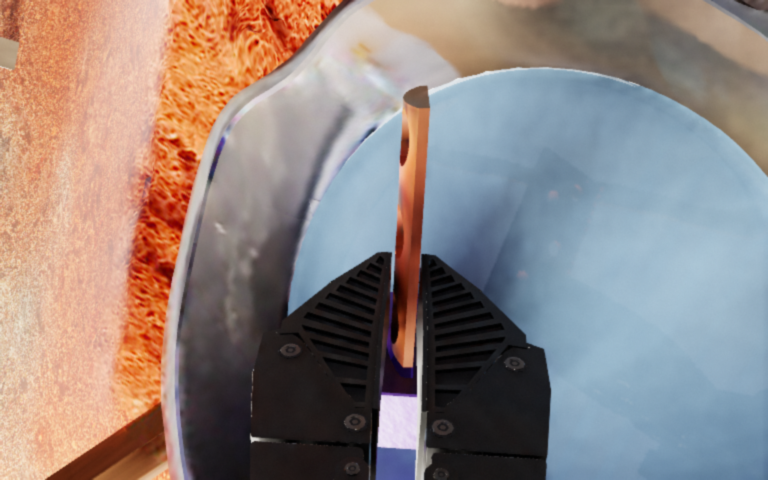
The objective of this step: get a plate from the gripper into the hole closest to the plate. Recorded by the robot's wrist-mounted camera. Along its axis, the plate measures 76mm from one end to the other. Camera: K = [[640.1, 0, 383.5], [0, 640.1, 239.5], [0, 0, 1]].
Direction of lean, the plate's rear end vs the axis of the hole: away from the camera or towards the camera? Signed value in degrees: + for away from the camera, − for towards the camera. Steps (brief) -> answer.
Leading end at (401, 337)
50 mm back along its center line: (409, 185)
If it were straight, that would be at (410, 196)
The difference has a component of 13.8 px away from the camera
At about 1.6 px/mm, that's 13.8 / 1.6 = 8.6 mm
Its rear end leans asin(8.6 / 50) = 10° that way, so its leading end points towards the camera
So: +10
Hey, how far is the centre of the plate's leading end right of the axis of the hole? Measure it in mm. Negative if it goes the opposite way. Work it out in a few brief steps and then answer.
Leading end at (401, 337), hole at (400, 337)
Gap along the axis ≈ 2.2 mm
Pushed straight in, it lands at (401, 342)
Its miss has a component of 1.3 px right
Scale that way ≈ 3.13 px/mm
Offset = 1.3 / 3.13 = 0.4 mm
So: +0.4
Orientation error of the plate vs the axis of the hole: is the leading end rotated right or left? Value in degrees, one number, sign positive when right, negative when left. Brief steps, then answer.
Leading end at (401, 337)
50 mm back along its center line: (409, 185)
If it were straight, that would be at (410, 196)
The difference has a component of 2.3 px left
At about 3.55 px/mm, that's 2.3 / 3.55 = 0.6 mm
Its rear end leans asin(0.6 / 50) = 1° that way, so its leading end points right
So: +1
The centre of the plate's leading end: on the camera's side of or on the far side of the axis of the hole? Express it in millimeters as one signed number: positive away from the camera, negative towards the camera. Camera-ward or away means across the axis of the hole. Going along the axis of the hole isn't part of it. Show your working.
Leading end at (401, 337), hole at (400, 337)
Gap along the axis ≈ 2.2 mm
Pushed straight in, it lands at (401, 342)
Its miss has a component of 5.0 px towards the camera
Scale that way ≈ 2.03 px/mm
Offset = 5.0 / 2.03 = 2.5 mm
So: -2.5
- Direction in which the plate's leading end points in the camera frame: [-0.03, 0.93, 0.36]
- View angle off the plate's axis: 60°
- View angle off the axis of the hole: 50°
